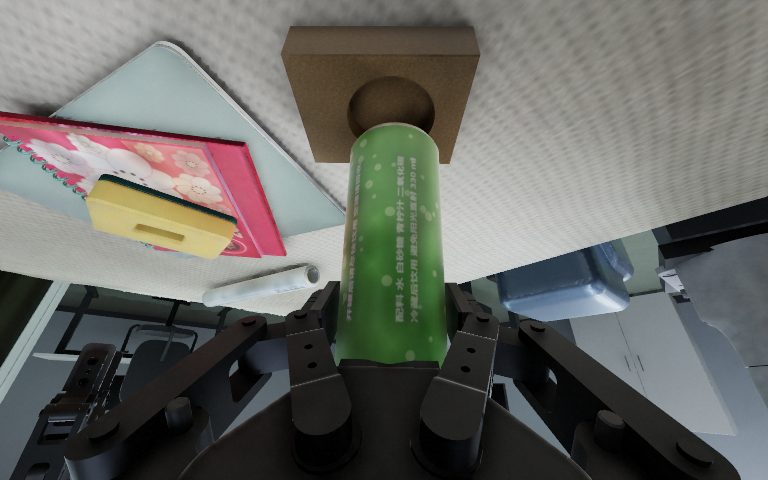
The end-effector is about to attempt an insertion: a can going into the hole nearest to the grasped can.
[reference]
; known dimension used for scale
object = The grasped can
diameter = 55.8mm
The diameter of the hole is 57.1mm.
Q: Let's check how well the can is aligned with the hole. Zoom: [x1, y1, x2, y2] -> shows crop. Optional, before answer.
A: [190, 40, 630, 480]
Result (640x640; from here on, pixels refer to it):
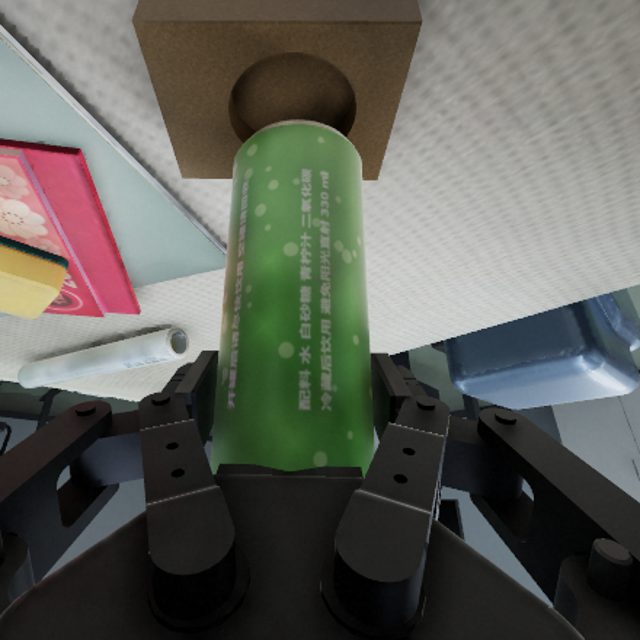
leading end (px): (297, 158)
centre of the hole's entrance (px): (292, 115)
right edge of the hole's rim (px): (355, 115)
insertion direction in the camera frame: [0.02, -0.88, 0.47]
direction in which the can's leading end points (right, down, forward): [0.03, -0.95, 0.33]
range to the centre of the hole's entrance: 19.7 cm
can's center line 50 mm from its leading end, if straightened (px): (297, 251)
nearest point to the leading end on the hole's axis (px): (291, 144)
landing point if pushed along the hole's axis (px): (297, 129)
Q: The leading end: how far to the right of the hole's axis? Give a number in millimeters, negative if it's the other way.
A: 3
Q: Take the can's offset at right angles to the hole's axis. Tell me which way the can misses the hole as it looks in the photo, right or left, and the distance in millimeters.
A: Right, 3 millimeters
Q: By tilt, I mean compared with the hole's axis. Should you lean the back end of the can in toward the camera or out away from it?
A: toward
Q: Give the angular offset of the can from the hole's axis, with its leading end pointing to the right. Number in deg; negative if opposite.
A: 1
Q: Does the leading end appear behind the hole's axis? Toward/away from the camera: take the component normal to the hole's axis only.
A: yes
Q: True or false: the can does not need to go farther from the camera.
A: True
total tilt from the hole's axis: 9°
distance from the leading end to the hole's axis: 8 mm
